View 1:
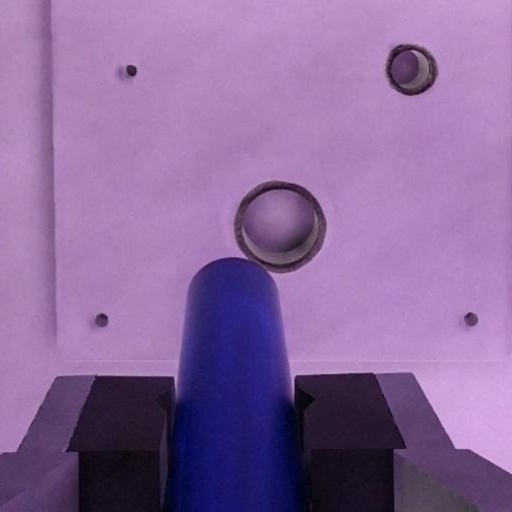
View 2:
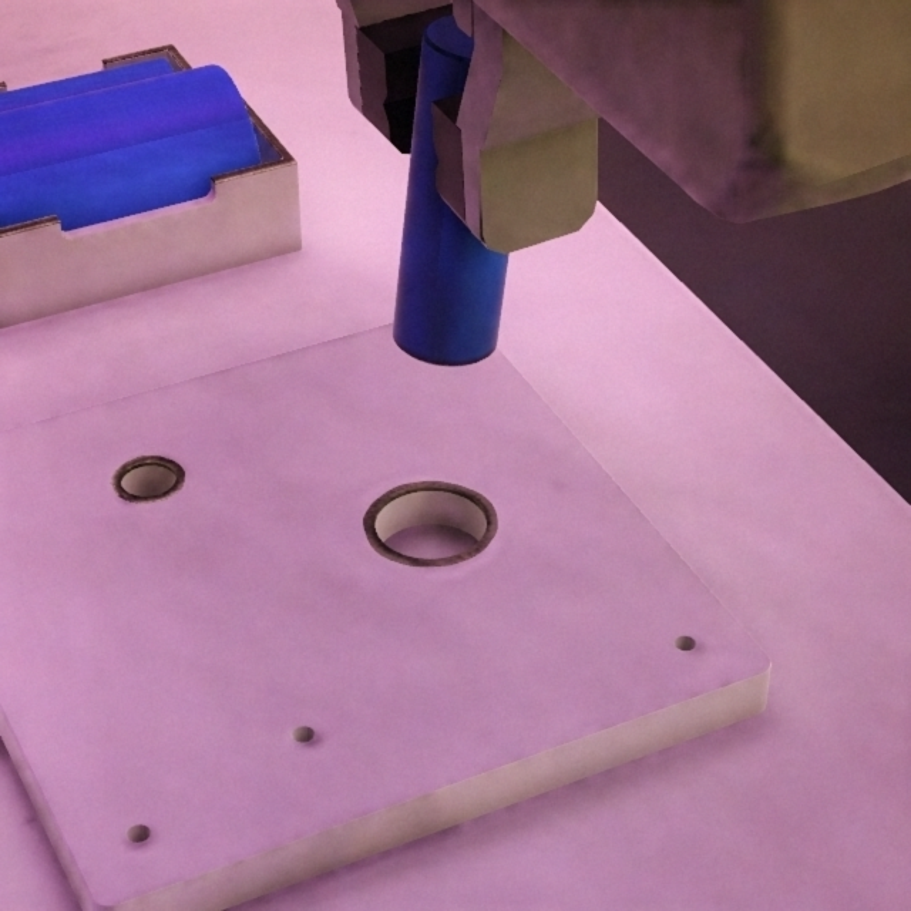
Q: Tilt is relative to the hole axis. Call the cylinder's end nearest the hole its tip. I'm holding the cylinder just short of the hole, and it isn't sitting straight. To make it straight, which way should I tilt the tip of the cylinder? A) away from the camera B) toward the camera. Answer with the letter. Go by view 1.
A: A

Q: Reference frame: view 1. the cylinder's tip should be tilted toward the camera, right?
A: no

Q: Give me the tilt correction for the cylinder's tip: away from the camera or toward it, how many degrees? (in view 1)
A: Away from the camera, 7.1°

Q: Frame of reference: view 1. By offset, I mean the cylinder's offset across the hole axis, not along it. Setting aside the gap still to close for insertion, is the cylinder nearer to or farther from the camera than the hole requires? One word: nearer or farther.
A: nearer

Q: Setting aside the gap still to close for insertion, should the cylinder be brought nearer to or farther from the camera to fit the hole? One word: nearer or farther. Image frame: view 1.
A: farther

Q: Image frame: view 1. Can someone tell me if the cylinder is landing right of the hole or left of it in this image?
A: It's landing left of it.

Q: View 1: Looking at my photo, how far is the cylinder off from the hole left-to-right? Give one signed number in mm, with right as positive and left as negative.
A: -10.9 mm
